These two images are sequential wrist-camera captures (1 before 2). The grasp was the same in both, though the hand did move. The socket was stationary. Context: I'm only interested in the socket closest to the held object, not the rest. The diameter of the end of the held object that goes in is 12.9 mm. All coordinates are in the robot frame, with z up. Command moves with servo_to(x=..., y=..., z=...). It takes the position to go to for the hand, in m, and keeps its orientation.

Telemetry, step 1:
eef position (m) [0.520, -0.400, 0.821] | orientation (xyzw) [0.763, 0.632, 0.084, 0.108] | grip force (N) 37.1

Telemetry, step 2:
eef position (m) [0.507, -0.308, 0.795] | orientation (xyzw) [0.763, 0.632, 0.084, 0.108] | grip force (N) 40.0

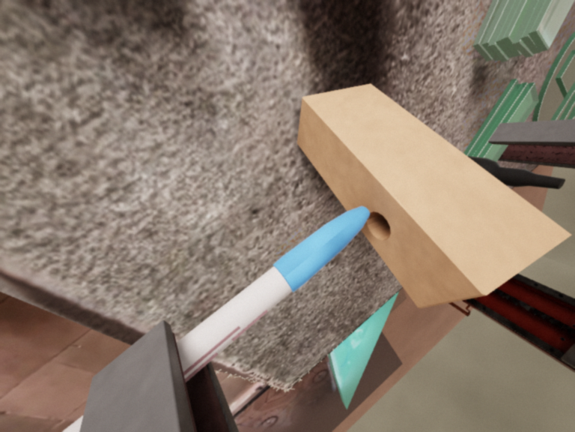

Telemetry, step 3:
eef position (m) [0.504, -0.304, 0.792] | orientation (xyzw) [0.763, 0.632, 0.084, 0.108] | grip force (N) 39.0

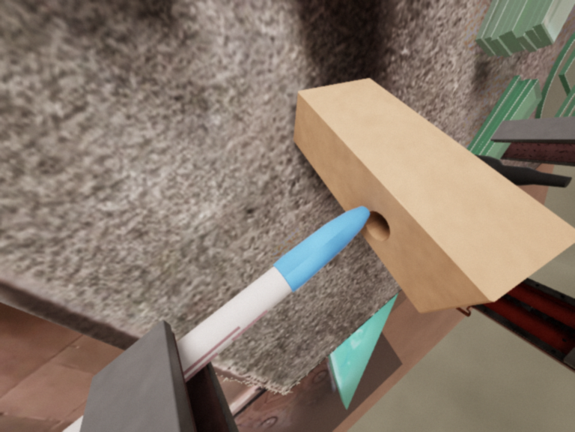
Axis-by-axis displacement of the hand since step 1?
[-0.016, 0.096, -0.029]

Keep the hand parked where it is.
servo_to(x=0.504, y=-0.304, z=0.792)
